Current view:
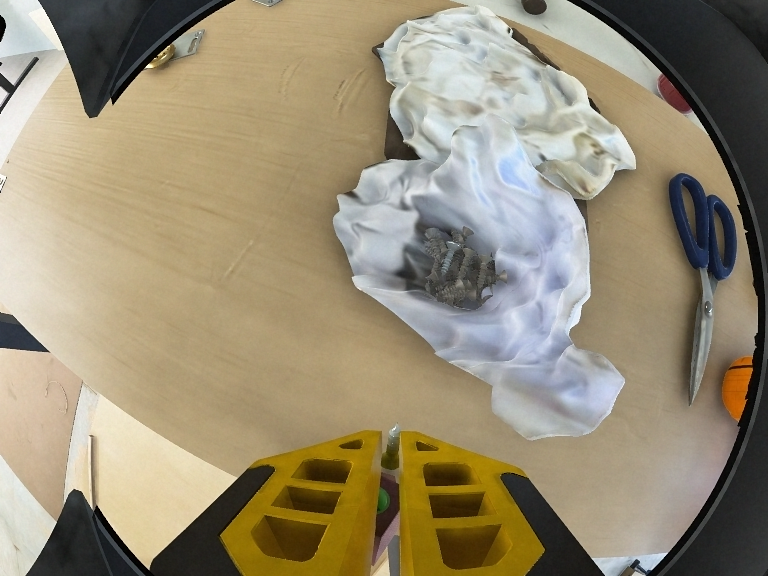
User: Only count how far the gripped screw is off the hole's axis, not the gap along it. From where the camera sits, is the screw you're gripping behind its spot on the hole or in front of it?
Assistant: Behind
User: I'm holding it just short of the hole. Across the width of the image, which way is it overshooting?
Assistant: To the right.
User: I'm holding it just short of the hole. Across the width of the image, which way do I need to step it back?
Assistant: To the left.
